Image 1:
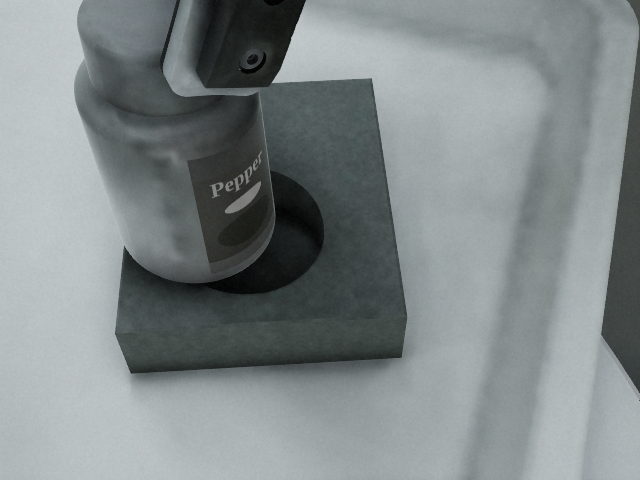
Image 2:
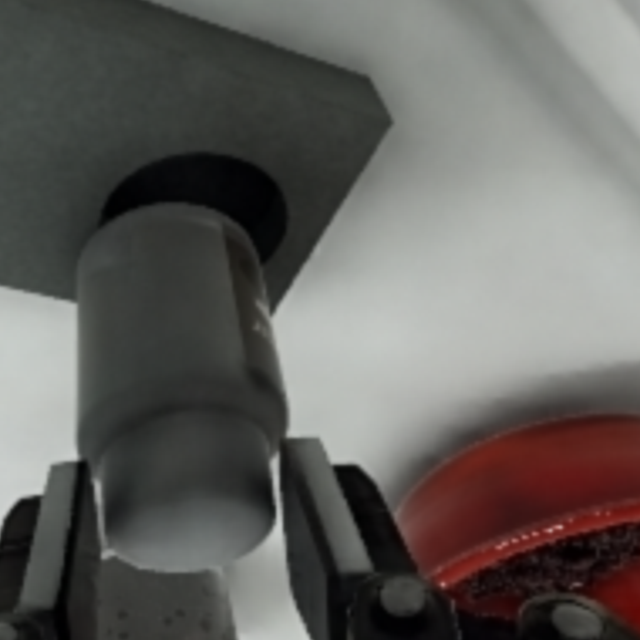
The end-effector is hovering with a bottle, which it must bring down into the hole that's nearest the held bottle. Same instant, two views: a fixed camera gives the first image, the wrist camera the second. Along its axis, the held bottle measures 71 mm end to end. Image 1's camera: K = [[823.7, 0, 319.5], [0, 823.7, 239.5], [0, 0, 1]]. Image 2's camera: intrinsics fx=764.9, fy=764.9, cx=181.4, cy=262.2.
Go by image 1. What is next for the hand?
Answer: Move the bottle 12 mm right and 4 mm towards the camera. Then push it straight in.
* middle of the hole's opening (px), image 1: [245, 226]
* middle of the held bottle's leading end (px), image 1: [198, 221]
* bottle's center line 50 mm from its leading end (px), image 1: [171, 84]
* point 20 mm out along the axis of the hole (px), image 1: [238, 178]
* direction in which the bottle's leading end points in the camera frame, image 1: [0.00, 0.60, 0.80]
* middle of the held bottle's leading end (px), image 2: [167, 266]
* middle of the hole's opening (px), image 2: [193, 228]
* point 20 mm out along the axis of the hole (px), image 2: [200, 284]
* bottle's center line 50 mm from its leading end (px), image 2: [182, 433]
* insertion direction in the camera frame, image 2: [-0.06, -0.65, 0.75]
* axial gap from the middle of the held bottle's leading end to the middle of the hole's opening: 1 mm
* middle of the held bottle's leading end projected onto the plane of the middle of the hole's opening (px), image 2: [166, 264]
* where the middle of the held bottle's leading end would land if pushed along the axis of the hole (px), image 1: [198, 223]
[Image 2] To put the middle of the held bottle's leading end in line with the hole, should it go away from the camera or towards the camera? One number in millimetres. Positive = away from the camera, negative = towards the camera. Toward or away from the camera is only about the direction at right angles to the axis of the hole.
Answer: -11
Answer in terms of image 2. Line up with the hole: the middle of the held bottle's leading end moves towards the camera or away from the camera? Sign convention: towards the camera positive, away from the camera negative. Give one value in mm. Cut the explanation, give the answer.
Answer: +11
